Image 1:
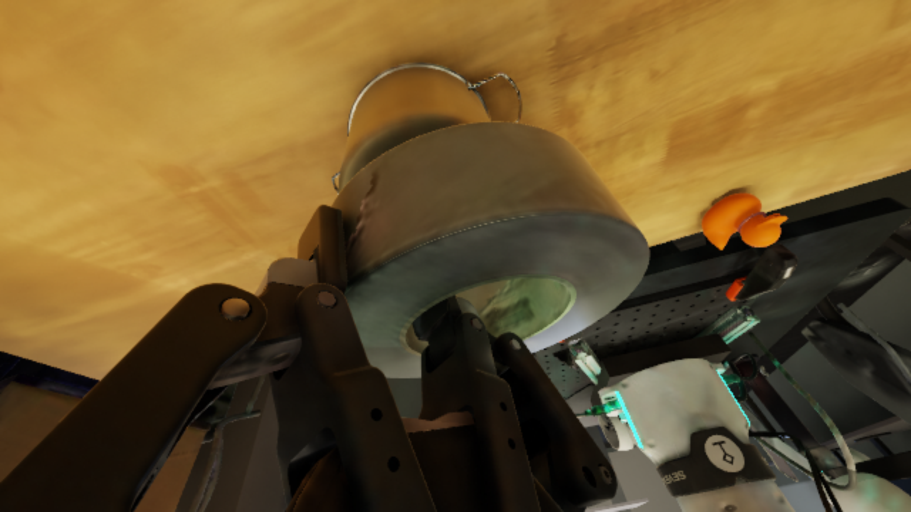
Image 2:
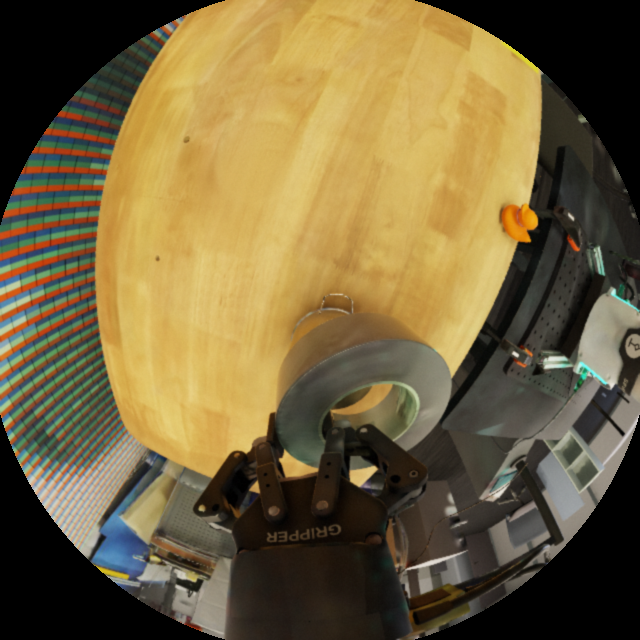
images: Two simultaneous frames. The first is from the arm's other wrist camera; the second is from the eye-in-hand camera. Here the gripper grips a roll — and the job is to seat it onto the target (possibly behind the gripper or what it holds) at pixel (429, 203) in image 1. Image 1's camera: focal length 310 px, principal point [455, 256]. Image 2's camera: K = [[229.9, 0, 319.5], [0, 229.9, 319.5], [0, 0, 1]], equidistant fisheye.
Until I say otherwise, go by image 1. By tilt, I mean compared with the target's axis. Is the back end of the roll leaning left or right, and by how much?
Right, 4°
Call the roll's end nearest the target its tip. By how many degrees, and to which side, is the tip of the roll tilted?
4° to the left
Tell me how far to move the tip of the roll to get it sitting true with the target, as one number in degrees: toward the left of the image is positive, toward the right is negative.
-4°
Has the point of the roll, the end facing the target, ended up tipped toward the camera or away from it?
Toward the camera
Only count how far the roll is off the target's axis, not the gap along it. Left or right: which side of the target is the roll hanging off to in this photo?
right
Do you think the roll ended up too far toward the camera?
No
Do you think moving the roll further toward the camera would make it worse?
No
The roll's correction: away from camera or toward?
Toward the camera.
